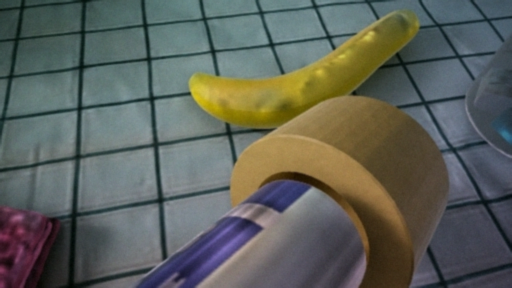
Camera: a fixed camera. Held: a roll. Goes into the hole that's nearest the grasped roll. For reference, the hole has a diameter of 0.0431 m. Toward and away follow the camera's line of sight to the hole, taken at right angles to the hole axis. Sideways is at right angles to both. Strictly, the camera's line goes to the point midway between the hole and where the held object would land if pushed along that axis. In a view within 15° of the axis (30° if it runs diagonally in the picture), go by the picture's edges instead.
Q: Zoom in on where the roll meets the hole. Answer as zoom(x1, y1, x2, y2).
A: zoom(230, 8, 510, 288)
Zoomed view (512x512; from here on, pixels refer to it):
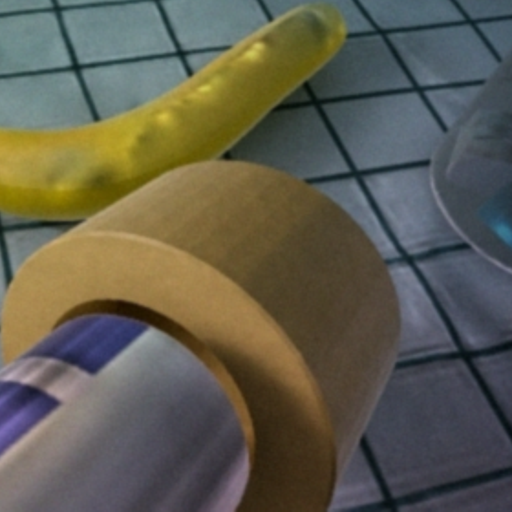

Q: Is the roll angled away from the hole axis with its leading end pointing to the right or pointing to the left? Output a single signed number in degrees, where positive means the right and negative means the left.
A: 1

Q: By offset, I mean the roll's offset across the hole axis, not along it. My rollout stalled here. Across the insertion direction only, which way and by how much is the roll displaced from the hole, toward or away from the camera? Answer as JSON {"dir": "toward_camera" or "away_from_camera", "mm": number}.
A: {"dir": "toward_camera", "mm": 9.2}

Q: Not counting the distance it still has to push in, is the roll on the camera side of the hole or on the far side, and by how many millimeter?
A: On the camera side, 9.2 mm.

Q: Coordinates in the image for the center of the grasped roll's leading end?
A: (143, 411)

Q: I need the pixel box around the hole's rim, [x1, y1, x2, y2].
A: [44, 299, 254, 507]

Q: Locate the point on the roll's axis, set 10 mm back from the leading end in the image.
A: (108, 448)

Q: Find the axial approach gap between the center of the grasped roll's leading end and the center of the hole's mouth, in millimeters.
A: 8.3 mm

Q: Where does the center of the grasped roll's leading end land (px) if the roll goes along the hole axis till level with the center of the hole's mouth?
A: (167, 384)

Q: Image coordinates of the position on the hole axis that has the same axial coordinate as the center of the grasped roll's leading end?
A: (113, 433)
